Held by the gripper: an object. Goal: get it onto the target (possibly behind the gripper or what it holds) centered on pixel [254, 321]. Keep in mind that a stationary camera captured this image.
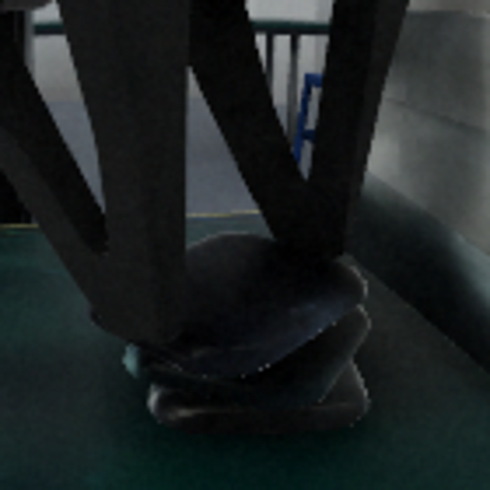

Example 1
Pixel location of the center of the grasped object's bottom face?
(231, 298)

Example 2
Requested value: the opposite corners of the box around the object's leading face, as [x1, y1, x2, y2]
[86, 243, 365, 377]

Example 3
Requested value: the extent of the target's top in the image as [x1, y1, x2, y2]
[114, 271, 372, 391]

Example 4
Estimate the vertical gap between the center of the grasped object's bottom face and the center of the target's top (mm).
6.3

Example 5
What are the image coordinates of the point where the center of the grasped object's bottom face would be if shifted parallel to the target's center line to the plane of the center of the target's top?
(230, 330)

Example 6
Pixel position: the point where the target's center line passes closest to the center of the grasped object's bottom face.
(254, 290)

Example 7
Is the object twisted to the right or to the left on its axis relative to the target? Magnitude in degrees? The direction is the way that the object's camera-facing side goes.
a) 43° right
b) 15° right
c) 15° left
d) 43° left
c

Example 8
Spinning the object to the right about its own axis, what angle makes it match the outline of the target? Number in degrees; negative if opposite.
15

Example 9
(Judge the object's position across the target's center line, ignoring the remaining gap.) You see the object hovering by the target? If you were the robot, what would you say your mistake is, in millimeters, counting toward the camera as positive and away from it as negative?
+4.4 mm

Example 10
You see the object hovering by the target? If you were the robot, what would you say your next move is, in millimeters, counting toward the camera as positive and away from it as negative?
-4.4 mm

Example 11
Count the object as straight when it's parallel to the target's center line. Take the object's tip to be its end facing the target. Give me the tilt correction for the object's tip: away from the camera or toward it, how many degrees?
Toward the camera, 4°

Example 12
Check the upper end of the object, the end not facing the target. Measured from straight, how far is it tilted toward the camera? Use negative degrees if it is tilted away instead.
4°

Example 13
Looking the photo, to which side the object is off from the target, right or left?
Left

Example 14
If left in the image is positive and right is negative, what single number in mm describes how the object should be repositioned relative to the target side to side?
-4.4 mm
